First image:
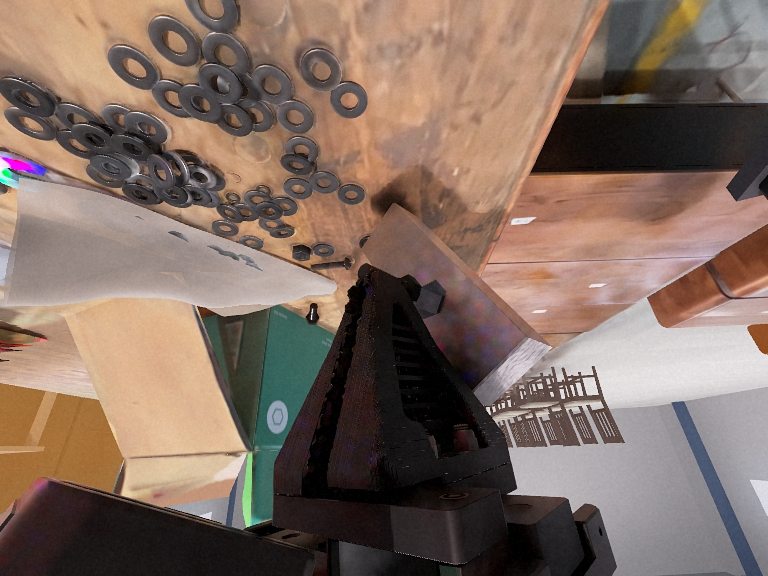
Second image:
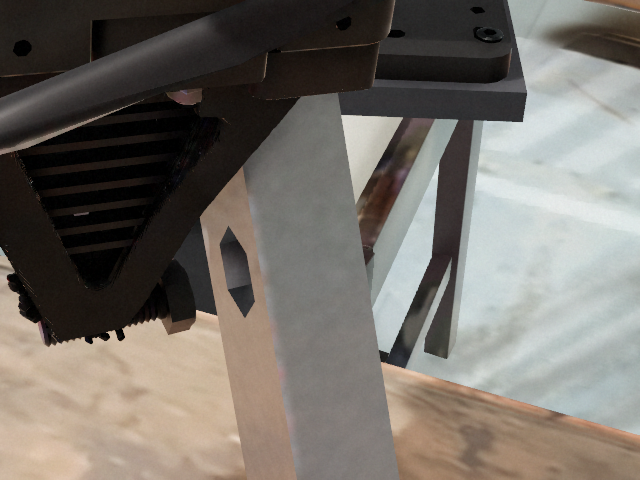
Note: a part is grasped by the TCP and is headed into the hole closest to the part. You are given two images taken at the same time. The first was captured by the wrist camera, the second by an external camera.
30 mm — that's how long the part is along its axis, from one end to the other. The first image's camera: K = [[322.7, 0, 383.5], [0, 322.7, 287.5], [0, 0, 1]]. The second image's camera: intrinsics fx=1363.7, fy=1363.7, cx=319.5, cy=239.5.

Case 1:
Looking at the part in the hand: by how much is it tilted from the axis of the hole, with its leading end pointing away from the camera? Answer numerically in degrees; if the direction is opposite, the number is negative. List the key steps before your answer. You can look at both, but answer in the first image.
If it were straight, the part would be seen about 46° from end-on
It's seen about 46° from end-on
Its rear end leans 46 - 46 = 0°
Answer: 0

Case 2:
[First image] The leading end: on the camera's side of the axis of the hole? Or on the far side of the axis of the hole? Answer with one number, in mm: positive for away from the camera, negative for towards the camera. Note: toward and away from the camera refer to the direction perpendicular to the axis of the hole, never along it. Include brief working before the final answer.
The first image: leading end at [410, 292], hole at [429, 299]
The second image: leading end at [186, 293], hole at [236, 272]
Let g be the gap along the axis, d the offset away from the first image's camera, and s the offset downward in the first image
s ≈ 0.5 mm
In the first image it looks 9.4 mm out along the axis: 0.68 g + 0.74 d = 9.4
In the second image it looks 11.0 mm out along the axis: 0.96 g - 0.06 d - 0.28 s = 11.0
Solving: g = 11.7 mm, d = 1.9 mm
Answer: 1.9
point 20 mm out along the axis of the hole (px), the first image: [401, 288]
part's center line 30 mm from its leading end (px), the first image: [362, 271]
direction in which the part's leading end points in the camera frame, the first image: [0.71, 0.31, 0.63]
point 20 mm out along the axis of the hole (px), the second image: [144, 293]
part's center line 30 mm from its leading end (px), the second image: [41, 329]
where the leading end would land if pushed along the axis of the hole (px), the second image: [240, 280]
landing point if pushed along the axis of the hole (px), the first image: [426, 299]
